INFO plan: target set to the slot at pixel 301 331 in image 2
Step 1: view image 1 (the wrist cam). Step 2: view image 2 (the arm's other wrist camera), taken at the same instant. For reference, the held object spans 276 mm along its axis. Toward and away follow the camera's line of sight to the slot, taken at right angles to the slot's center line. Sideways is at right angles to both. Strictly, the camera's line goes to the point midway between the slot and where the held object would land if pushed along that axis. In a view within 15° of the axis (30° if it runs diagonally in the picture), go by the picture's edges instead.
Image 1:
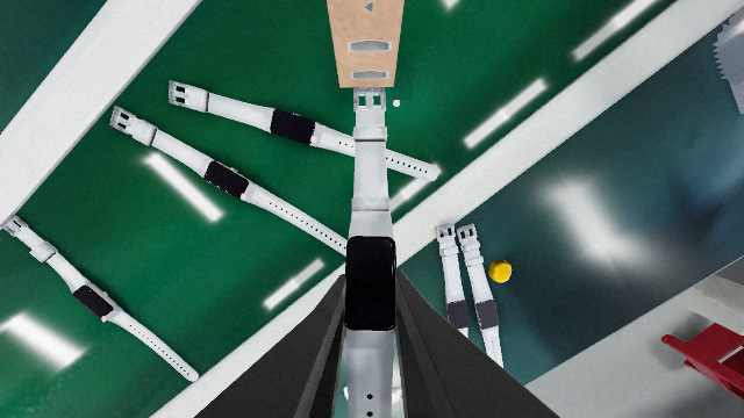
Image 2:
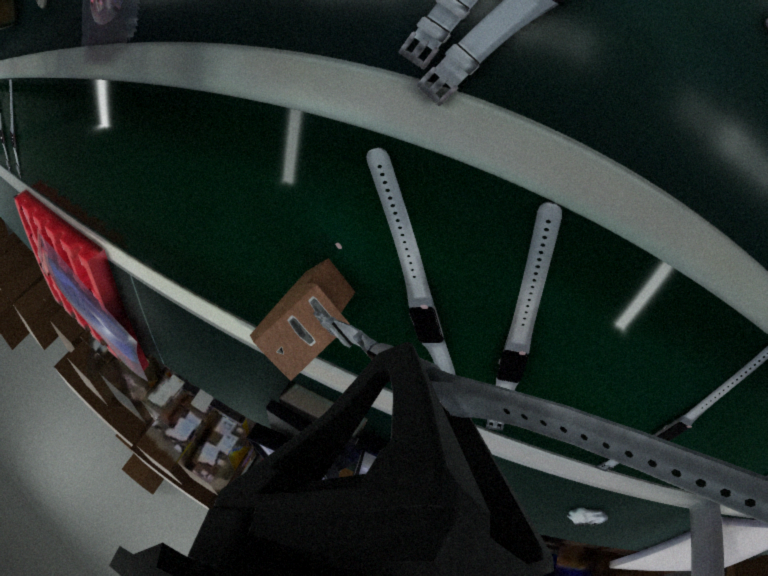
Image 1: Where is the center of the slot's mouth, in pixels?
x=369, y=45

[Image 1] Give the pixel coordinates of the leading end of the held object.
x=369, y=87

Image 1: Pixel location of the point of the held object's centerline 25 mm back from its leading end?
x=368, y=119

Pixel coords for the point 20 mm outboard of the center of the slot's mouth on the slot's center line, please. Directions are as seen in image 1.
x=370, y=70

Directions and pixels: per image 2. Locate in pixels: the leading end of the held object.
x=322, y=323

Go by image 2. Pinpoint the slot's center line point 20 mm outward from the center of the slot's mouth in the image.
x=308, y=336

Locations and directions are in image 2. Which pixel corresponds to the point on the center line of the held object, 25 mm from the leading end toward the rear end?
x=334, y=329

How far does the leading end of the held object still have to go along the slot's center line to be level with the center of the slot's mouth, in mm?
18.9 mm

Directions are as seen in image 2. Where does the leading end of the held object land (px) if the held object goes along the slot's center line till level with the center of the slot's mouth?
x=315, y=319

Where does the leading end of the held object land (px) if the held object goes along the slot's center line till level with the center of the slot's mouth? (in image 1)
x=368, y=65

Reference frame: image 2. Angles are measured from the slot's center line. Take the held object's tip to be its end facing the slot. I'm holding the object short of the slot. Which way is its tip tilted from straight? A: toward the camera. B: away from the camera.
A

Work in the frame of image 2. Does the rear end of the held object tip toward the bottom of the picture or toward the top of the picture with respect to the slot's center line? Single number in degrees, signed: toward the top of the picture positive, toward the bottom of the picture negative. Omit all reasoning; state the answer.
-0.9

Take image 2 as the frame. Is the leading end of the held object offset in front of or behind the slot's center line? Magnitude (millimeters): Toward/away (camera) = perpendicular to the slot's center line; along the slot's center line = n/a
5.0 mm behind

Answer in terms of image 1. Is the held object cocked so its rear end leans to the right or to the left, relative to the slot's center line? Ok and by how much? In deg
1.8° left

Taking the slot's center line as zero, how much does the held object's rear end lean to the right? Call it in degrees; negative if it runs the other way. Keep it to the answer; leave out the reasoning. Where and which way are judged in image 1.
-1.8
